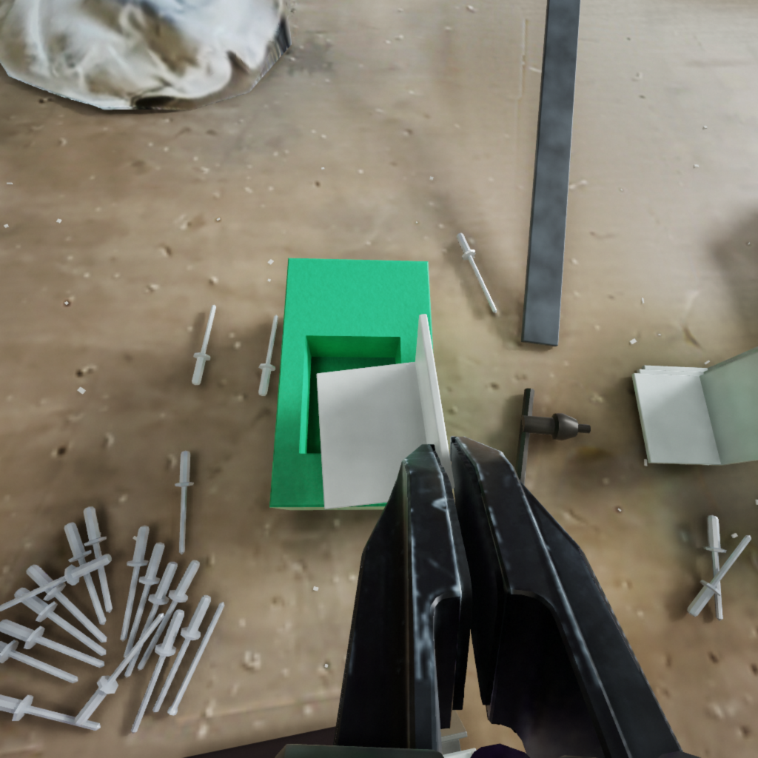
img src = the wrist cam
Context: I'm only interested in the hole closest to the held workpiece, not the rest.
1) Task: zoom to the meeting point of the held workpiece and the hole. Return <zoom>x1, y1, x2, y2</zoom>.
<zoom>150, 210, 590, 650</zoom>
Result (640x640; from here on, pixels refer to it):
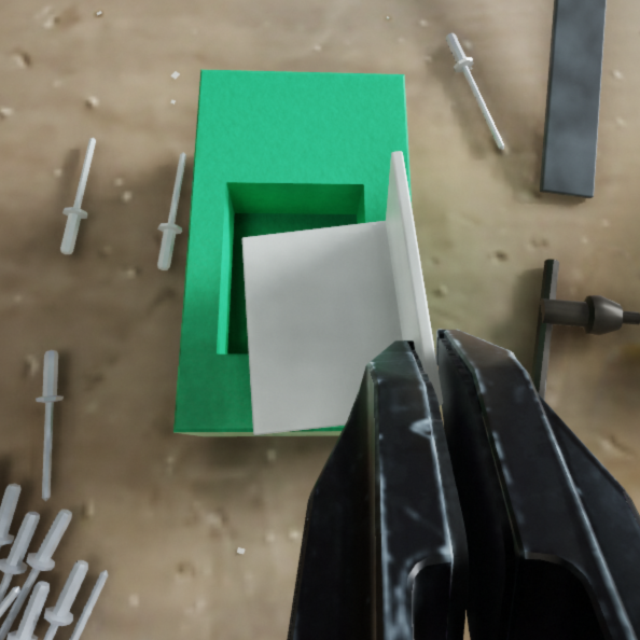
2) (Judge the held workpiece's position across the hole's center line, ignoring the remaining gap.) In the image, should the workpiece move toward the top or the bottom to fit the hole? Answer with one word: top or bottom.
top
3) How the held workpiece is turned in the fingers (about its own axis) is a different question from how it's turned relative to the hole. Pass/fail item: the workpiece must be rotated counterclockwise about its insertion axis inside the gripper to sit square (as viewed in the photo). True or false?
False
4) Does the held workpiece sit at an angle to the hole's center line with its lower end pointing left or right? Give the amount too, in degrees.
Right, 6°
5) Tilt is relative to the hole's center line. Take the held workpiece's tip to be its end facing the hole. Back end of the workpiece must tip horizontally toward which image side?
Right
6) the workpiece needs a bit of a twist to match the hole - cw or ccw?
cw
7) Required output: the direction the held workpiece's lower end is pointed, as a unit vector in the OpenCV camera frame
[0.05, 0.32, 0.94]
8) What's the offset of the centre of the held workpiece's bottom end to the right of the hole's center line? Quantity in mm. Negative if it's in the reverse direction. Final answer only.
+7.6
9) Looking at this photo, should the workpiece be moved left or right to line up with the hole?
It should be moved left.
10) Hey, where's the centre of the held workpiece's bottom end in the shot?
(328, 323)
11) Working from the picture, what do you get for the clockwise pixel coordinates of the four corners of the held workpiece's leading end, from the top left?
(243, 240), (393, 222), (423, 416), (254, 435)
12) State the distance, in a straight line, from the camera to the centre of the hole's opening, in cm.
14.3 cm
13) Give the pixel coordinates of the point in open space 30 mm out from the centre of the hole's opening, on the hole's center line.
(292, 218)
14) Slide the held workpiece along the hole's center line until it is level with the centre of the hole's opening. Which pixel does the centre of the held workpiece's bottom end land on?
(325, 333)
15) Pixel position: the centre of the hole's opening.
(294, 264)
